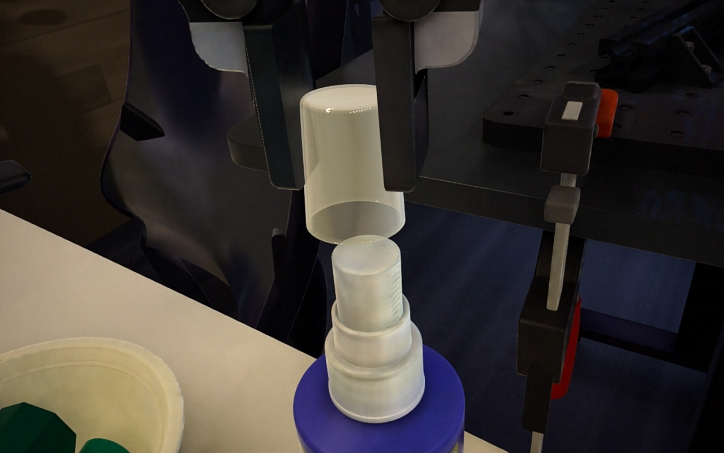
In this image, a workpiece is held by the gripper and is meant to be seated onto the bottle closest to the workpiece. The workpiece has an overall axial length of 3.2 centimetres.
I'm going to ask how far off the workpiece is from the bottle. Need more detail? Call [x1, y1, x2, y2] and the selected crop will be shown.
[220, 50, 520, 350]
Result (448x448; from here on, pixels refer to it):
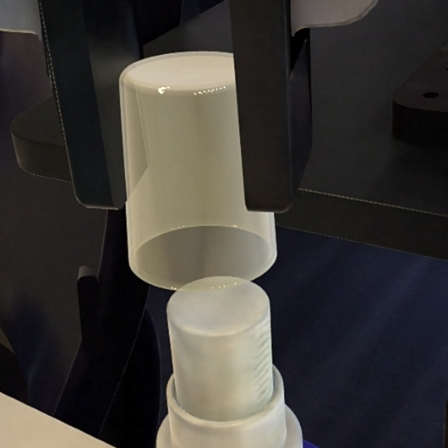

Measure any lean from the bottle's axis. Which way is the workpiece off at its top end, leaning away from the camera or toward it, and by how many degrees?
Away from the camera, 4.7°

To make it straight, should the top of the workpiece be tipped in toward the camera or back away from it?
It should be tipped 4.7 degrees in toward the camera.

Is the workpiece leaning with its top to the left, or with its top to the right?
Top to the right

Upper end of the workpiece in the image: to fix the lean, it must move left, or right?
left

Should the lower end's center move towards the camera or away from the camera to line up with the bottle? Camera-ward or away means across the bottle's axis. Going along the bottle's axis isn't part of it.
towards
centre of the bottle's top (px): (217,302)
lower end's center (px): (202,255)
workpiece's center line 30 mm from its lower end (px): (191,77)
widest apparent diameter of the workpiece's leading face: 148 px
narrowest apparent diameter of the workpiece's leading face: 67 px
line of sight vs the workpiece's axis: 63.0°
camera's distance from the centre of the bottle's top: 14.5 cm
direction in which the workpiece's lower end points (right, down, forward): [0.05, 0.88, 0.46]
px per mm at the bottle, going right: 6.0
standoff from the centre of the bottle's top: 0.0071 m
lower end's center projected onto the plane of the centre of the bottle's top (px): (206,290)
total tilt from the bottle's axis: 5.0°
